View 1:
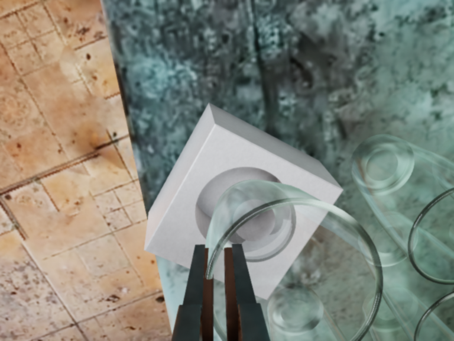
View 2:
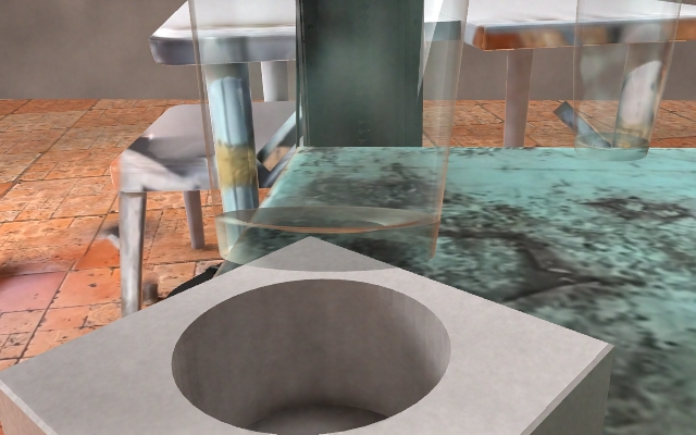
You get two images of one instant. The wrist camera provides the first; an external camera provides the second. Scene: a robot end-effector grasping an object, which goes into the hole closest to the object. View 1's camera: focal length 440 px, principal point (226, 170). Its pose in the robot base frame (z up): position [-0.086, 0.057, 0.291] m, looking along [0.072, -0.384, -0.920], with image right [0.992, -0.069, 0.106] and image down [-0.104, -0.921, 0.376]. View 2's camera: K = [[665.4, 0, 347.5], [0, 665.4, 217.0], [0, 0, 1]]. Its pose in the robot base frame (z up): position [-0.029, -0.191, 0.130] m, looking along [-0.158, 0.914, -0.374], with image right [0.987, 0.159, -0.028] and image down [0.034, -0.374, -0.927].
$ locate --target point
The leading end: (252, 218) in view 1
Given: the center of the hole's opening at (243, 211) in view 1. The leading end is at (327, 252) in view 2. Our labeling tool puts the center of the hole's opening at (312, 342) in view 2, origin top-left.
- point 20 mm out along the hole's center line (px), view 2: (307, 258)
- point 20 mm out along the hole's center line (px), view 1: (248, 227)
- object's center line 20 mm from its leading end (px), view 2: (328, 157)

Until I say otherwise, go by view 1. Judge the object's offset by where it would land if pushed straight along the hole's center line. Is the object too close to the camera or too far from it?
Too close

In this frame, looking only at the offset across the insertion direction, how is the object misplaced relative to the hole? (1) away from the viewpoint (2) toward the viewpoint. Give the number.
2
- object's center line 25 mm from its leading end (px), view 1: (259, 229)
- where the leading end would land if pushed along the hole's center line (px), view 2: (330, 330)

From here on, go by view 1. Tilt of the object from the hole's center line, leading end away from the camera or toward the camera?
away

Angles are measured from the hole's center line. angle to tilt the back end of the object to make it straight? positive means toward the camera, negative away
-15°
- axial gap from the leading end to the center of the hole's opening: 19.1 mm
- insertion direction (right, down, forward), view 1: [-0.11, -0.38, 0.92]

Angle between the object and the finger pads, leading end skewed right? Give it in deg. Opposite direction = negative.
-3
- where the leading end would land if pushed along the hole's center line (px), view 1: (247, 203)

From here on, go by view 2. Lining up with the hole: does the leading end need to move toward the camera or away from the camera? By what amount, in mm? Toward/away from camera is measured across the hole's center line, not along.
toward, 4.5 mm

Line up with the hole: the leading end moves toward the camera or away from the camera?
toward
